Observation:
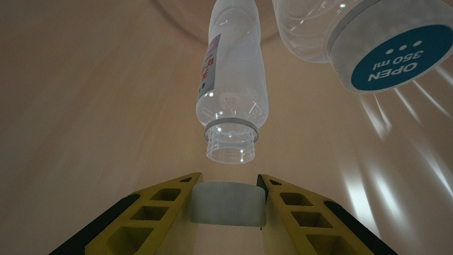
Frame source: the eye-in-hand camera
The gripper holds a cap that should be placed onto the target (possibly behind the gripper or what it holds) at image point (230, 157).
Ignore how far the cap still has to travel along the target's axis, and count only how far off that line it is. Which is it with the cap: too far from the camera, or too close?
Too close to the camera, 5 mm.

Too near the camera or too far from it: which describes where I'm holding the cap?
Too near the camera.
